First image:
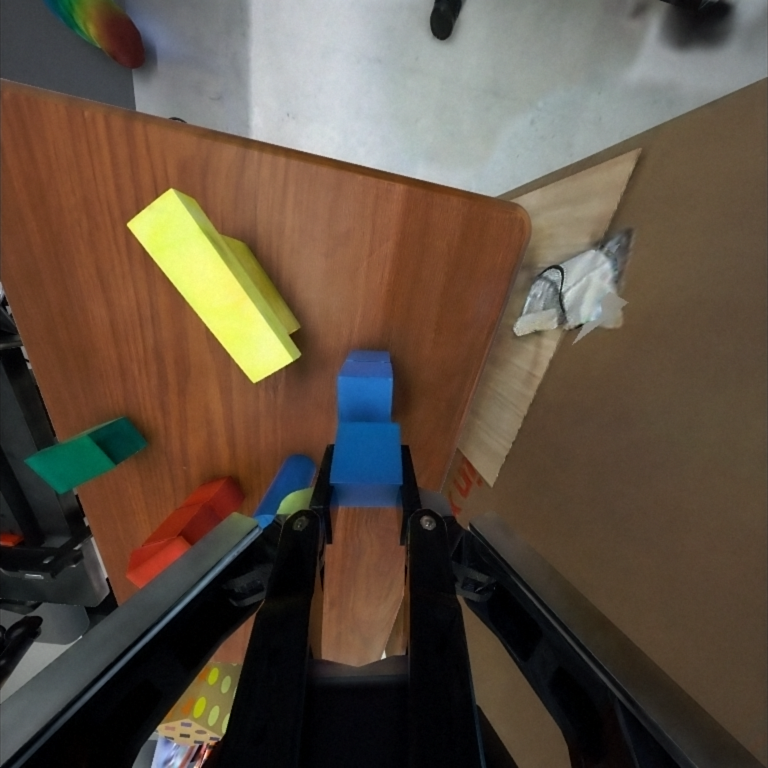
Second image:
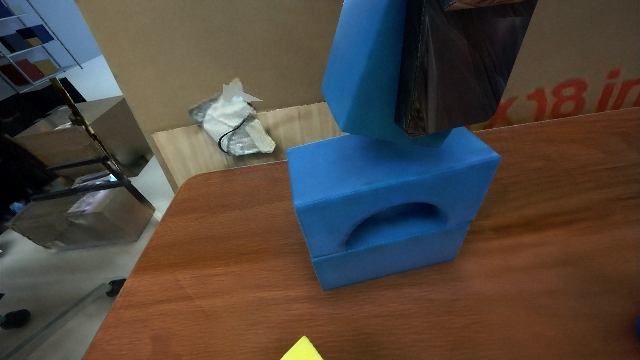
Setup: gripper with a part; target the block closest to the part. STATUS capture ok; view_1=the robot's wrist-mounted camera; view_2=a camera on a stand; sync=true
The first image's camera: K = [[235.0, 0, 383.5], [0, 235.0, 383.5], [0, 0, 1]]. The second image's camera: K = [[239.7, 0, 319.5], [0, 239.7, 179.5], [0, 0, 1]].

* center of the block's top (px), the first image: (364,427)
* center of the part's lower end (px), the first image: (368,437)
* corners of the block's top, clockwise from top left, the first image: (336,375), (393,377), (387,471), (339,470)
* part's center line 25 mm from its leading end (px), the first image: (367,487)
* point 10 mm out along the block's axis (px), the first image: (362,437)
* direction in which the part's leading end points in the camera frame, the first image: [-0.01, -0.72, 0.69]
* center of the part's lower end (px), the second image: (374,117)
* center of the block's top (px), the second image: (380,151)
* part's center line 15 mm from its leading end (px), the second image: (397,64)
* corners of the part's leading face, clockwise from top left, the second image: (319,90), (397,107), (440,150), (339,133)
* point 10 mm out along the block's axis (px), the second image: (380,124)
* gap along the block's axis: 10.8 mm
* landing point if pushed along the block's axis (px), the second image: (374,146)
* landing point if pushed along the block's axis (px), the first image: (369,426)
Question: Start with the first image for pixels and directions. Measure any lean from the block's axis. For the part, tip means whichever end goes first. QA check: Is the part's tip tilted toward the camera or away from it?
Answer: The tip is tilted 25° toward the camera.
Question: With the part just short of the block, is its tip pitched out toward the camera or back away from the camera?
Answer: Out toward the camera
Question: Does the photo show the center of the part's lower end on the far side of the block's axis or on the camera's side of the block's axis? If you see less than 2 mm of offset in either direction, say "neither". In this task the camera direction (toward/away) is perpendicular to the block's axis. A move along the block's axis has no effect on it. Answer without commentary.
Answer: neither
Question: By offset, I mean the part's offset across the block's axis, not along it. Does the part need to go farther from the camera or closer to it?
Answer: Farther from the camera, by 0.9 mm.
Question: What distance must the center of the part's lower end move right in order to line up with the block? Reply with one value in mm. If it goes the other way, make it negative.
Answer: -3.0
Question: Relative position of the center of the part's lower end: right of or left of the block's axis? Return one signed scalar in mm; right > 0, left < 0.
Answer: +3.0
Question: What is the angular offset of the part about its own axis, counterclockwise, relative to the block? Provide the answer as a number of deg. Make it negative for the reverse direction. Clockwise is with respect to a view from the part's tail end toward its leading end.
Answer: 0
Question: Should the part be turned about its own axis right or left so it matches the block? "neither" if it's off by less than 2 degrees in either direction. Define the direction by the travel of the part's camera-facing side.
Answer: neither
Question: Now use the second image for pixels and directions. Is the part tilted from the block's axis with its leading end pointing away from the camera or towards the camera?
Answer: towards
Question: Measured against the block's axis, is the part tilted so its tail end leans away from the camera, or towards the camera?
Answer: away
